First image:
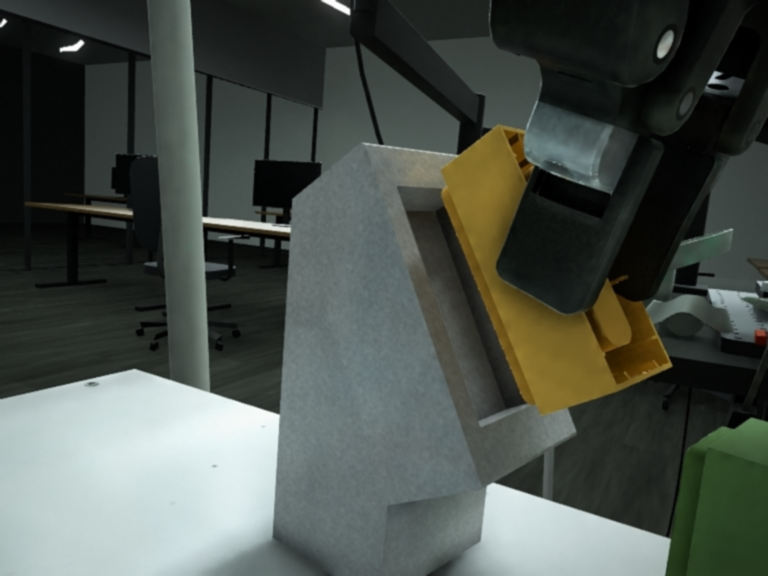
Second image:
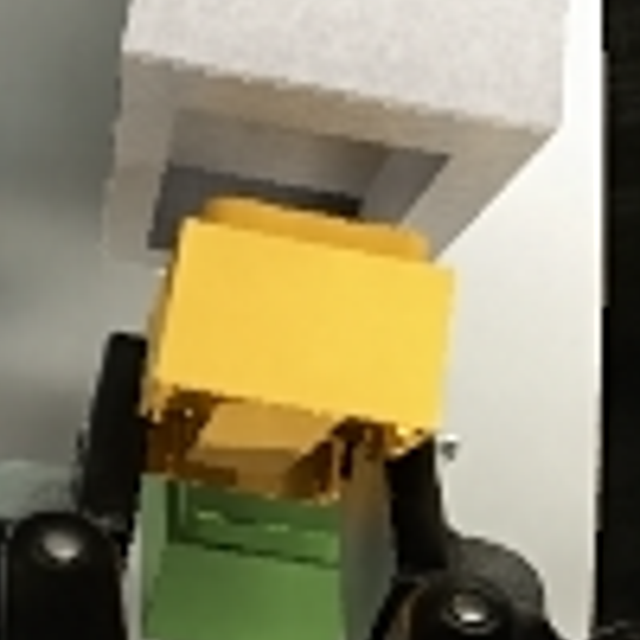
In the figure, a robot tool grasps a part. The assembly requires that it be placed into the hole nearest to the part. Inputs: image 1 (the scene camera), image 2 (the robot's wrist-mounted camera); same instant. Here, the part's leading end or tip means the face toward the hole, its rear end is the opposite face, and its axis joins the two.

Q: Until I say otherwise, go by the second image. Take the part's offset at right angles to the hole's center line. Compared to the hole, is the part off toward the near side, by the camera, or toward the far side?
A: Toward the far side, 2.2 mm.

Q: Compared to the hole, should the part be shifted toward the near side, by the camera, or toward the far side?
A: Toward the near side, 2.2 mm.

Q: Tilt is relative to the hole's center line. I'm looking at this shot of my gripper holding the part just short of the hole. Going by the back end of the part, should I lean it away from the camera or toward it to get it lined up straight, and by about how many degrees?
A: Away from the camera, 3°

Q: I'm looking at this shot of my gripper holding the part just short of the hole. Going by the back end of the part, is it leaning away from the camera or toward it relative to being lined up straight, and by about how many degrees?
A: Toward the camera, 3°

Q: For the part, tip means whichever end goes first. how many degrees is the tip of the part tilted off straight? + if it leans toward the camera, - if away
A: -3°

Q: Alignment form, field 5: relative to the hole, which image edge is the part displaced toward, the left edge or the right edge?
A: Right edge

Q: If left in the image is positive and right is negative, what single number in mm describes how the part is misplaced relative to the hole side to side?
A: -1.8 mm

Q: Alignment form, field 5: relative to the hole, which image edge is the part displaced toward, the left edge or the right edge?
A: Right edge
